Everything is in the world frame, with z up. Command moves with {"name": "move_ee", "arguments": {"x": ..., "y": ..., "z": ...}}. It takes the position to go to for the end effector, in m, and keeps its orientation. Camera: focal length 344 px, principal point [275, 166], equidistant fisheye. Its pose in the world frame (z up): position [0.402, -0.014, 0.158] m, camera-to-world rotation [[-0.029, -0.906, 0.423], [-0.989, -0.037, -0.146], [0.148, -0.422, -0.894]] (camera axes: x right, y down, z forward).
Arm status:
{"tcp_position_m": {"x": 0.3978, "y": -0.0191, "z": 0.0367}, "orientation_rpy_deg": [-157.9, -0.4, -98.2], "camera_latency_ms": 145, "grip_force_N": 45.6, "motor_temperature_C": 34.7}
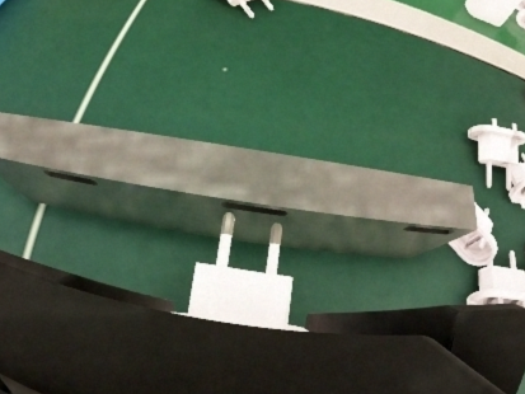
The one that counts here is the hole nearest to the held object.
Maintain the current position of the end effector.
{"name": "move_ee", "arguments": {"x": 0.3978, "y": -0.0191, "z": 0.0367}}
